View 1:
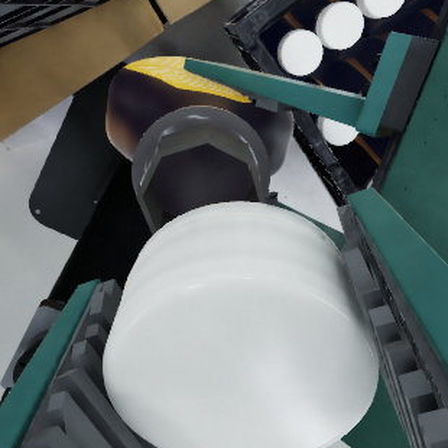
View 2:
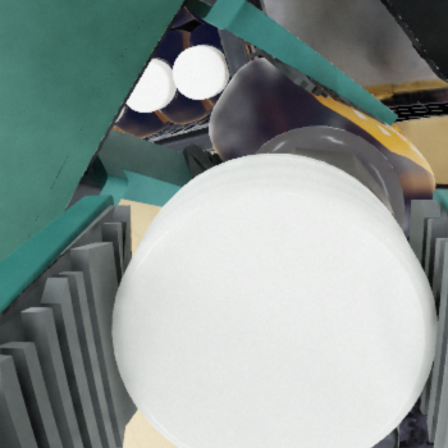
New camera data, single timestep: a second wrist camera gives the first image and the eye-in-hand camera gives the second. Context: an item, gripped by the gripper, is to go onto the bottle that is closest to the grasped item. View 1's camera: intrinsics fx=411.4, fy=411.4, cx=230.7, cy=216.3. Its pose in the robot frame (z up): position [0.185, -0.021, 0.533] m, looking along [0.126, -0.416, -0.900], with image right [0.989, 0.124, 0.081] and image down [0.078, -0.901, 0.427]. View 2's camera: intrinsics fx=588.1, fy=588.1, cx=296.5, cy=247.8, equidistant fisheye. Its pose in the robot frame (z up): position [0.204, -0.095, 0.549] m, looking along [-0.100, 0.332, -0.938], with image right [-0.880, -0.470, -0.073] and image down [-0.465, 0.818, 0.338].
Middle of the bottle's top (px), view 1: (201, 201)
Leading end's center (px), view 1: (239, 297)
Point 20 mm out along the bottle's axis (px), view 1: (203, 241)
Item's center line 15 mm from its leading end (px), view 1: (240, 367)
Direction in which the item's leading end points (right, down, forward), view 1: [0.02, -0.48, 0.88]
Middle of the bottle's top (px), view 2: (316, 238)
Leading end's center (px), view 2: (274, 286)
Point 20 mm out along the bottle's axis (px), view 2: (311, 278)
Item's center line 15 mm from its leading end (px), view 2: (274, 337)
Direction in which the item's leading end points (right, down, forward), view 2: [-0.04, -0.32, 0.95]
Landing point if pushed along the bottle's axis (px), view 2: (294, 214)
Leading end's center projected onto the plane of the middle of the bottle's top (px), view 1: (225, 211)

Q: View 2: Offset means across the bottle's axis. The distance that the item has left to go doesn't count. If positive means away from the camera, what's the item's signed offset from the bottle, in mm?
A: -4.0 mm

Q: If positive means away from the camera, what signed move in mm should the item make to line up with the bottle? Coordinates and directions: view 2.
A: +4.0 mm

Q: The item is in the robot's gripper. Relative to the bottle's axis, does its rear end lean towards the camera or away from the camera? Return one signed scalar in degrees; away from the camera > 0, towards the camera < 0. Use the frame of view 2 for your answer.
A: -2.0

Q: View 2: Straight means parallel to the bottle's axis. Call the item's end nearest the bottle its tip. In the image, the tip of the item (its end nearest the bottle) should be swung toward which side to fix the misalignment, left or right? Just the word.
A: right

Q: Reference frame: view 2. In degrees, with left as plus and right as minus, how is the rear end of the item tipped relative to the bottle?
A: -6.0°
